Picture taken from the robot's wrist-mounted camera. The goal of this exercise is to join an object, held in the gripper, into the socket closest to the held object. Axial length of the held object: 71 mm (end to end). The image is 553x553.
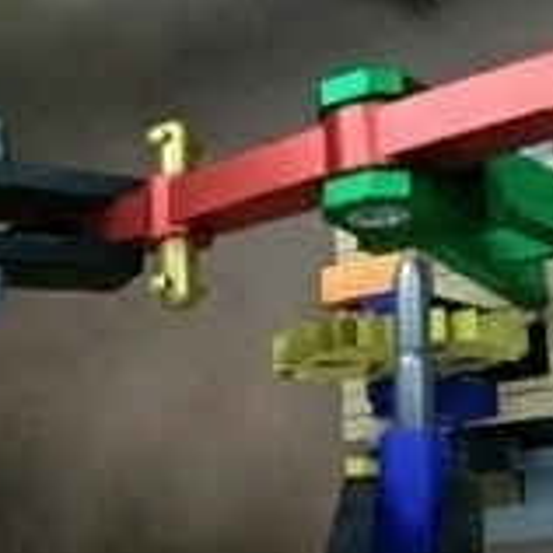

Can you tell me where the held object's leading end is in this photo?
[410, 260]

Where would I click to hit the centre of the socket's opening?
[378, 216]

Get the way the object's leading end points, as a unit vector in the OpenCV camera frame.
[-0.03, -0.97, 0.25]

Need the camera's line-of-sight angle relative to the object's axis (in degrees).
76

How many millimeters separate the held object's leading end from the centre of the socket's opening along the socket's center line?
10 mm

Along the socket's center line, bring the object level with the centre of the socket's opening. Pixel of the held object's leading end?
[407, 210]

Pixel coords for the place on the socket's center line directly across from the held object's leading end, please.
[382, 266]

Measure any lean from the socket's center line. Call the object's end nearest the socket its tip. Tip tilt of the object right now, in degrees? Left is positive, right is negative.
-3°

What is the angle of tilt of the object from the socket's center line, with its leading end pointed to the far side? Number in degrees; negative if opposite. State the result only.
-1

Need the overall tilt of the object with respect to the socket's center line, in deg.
3
